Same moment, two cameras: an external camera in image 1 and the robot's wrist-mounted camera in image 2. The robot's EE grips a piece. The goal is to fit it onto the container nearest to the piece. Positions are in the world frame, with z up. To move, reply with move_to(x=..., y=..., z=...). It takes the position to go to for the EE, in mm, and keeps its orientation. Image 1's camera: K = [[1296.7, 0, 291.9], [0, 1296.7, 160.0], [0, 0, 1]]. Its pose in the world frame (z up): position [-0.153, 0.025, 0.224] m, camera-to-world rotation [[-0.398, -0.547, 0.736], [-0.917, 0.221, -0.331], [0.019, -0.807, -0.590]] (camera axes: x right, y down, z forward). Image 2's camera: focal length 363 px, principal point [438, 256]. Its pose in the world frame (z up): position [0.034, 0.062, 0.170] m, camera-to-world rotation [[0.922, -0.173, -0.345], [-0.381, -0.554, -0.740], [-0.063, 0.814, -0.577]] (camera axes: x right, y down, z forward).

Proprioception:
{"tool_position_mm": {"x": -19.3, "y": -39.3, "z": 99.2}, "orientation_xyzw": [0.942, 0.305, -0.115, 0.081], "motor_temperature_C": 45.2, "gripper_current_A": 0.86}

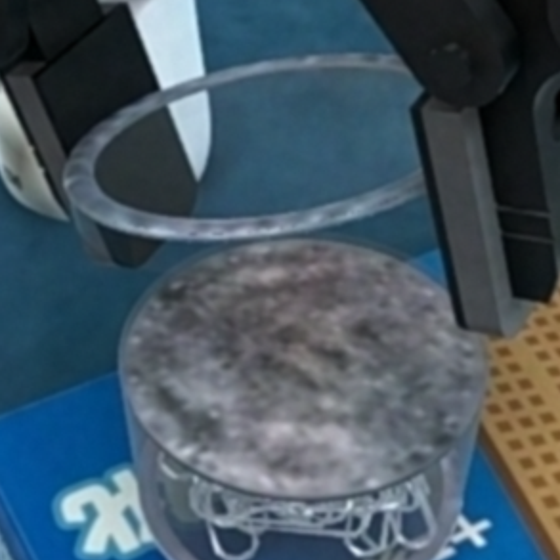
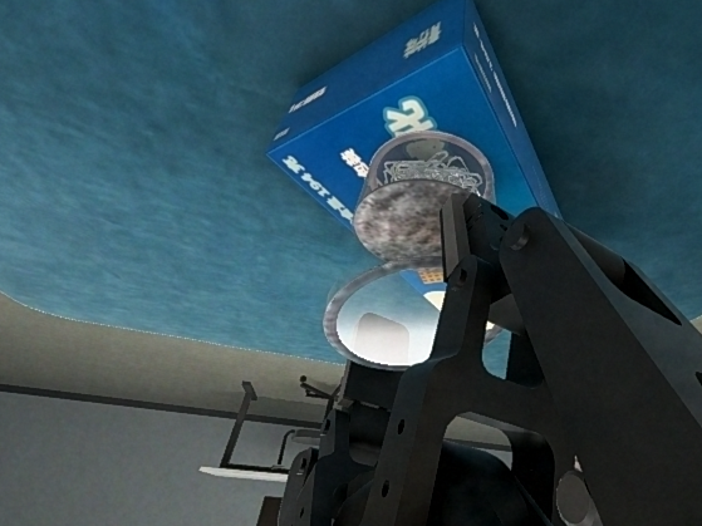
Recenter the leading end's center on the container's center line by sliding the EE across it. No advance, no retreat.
move_to(x=-21.6, y=-42.5, z=99.2)
